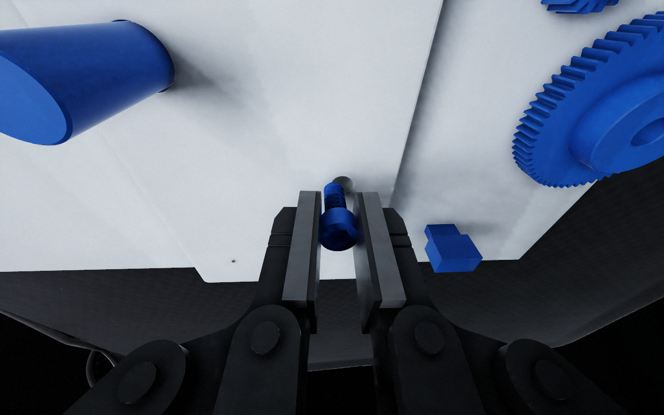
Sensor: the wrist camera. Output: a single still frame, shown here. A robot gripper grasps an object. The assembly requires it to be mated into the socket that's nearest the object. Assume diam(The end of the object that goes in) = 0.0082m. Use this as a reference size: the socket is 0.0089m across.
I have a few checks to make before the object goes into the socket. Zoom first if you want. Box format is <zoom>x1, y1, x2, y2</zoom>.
<zoom>280, 140, 390, 250</zoom>
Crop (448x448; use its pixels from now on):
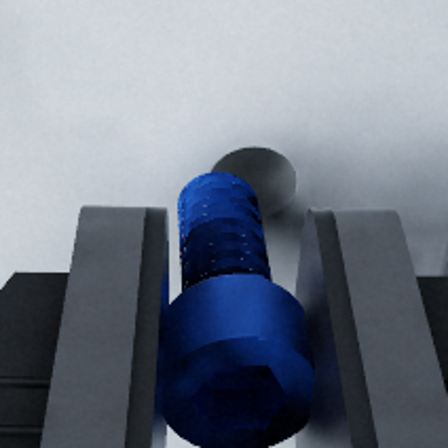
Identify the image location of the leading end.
(217, 204)
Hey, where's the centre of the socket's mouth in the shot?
(252, 184)
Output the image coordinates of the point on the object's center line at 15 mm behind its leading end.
(228, 294)
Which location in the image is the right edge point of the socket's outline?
(296, 180)
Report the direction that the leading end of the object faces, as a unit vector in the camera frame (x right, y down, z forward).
[-0.06, -0.60, 0.80]
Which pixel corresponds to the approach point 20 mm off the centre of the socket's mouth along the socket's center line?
(270, 321)
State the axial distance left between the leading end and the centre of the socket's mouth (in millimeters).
2
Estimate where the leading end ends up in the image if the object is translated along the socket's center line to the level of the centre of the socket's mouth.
(217, 194)
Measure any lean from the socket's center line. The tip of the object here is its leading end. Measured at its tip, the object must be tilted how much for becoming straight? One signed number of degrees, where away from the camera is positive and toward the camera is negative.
-5°
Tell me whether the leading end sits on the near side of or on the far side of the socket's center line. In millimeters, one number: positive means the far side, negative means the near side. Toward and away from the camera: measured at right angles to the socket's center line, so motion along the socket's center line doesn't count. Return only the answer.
+1
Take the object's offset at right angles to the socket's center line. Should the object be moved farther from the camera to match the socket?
No
